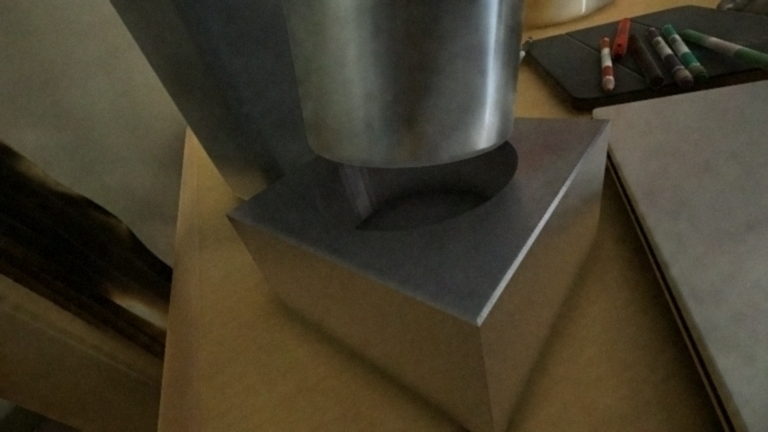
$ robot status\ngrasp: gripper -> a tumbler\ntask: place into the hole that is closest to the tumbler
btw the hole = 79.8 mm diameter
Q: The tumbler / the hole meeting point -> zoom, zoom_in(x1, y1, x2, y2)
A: zoom_in(240, 0, 590, 350)
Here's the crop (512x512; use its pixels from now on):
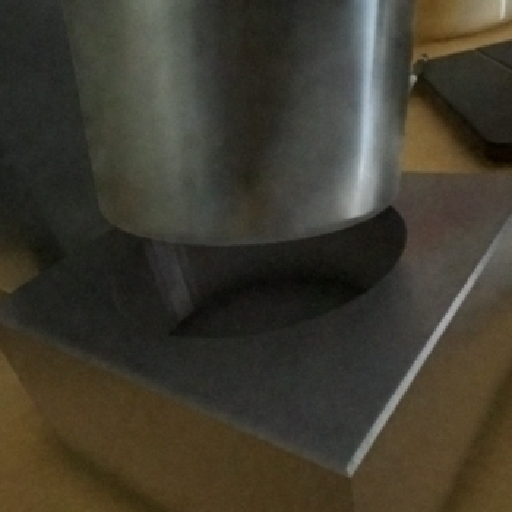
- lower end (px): (245, 195)
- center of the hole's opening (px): (251, 247)
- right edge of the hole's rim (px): (398, 212)
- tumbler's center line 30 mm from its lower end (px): (240, 67)
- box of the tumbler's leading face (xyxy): [104, 163, 395, 248]
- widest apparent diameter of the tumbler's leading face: 292 px
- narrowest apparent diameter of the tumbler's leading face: 83 px
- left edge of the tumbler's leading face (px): (105, 206)
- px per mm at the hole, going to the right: 3.7
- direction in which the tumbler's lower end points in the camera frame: [0.08, 0.87, 0.48]
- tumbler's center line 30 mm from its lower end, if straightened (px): (218, 73)
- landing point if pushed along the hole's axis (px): (256, 244)
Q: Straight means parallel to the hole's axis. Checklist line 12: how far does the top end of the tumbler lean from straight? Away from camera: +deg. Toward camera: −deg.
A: 5°
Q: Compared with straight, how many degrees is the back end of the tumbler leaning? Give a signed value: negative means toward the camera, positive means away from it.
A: +5°
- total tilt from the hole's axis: 11°
